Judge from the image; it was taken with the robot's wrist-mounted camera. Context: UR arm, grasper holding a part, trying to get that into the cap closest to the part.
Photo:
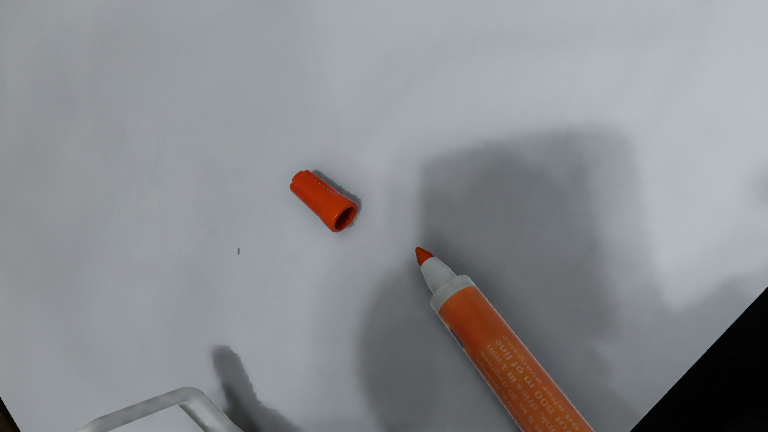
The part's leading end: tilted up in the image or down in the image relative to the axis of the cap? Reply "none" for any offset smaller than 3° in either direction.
up
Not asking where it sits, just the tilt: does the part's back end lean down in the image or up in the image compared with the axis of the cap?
down
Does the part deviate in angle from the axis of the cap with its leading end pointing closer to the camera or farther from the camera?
farther
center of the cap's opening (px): (345,218)
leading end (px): (416,247)
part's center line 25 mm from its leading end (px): (455,298)
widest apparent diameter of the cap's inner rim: 28 px
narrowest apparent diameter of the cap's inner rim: 12 px
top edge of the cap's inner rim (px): (354,207)
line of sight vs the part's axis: 60°
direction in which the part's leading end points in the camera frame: [-0.49, -0.65, 0.58]
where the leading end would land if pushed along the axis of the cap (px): (357,200)
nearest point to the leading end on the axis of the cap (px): (402,266)
